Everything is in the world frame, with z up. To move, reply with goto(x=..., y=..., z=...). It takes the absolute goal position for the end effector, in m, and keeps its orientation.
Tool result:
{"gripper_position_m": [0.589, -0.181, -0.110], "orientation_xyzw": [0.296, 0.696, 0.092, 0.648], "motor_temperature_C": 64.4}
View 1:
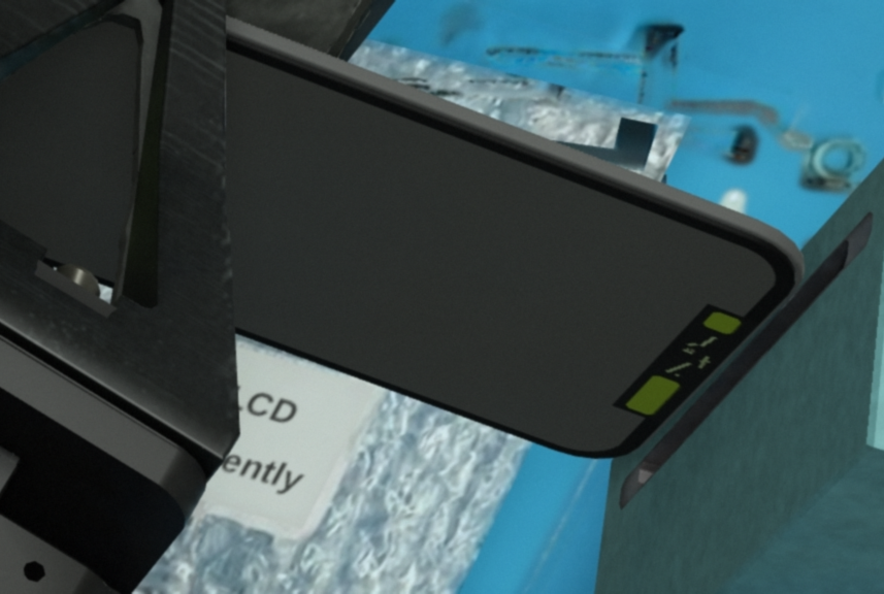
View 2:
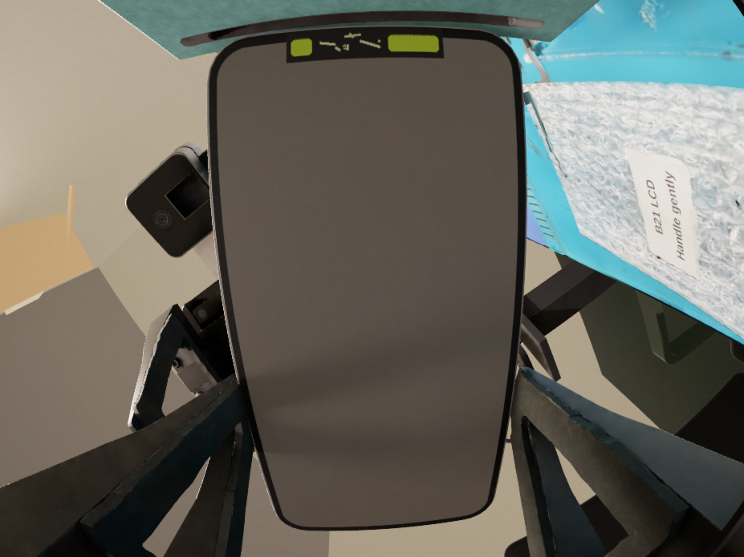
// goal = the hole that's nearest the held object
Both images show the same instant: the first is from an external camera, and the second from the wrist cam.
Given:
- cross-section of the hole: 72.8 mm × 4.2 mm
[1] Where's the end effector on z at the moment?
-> -0.110
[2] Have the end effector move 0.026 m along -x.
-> goto(x=0.563, y=-0.181, z=-0.110)
